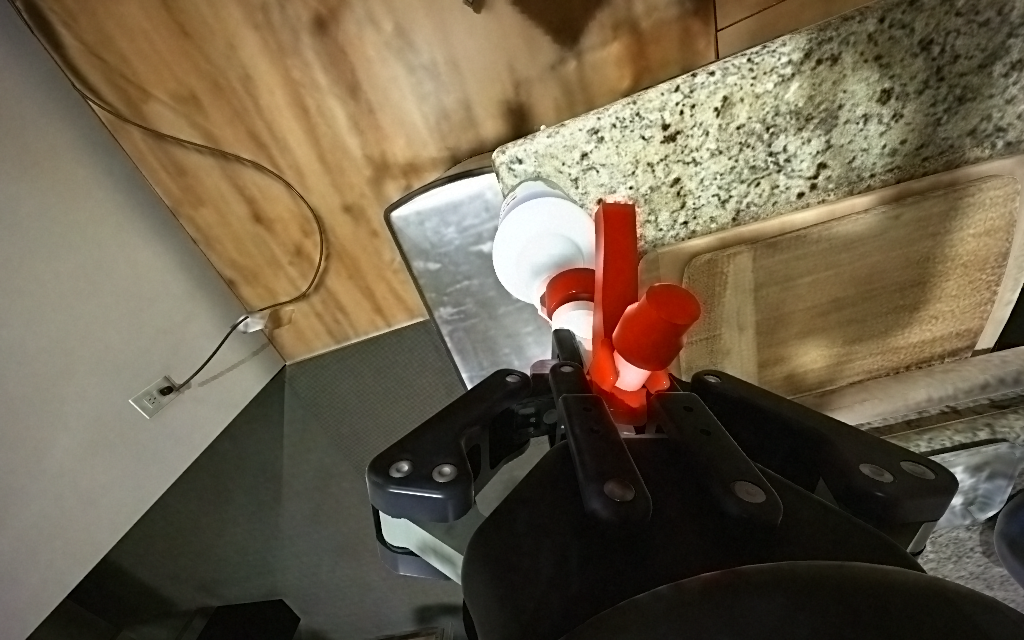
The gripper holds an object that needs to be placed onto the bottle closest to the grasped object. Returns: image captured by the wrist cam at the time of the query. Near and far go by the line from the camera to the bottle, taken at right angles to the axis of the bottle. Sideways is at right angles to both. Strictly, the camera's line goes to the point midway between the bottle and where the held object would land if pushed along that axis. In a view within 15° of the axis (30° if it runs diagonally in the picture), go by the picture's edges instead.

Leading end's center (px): (577, 290)
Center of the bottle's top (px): (560, 302)
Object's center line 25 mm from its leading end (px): (582, 329)
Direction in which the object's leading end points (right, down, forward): [0.02, -0.79, 0.61]
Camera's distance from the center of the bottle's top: 21.1 cm
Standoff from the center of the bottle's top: 13 mm
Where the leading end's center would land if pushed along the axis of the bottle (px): (573, 281)
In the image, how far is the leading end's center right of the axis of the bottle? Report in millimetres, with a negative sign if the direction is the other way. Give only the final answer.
+11
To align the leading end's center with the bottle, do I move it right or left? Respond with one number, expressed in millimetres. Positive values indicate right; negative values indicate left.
-11
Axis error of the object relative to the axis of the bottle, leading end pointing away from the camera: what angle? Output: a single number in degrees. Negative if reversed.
-23
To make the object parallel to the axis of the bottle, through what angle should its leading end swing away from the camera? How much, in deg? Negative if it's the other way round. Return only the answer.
+23
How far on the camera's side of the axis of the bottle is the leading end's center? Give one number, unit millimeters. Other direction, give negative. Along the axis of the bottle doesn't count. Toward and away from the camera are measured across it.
+10
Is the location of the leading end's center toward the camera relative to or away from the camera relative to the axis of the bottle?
Toward
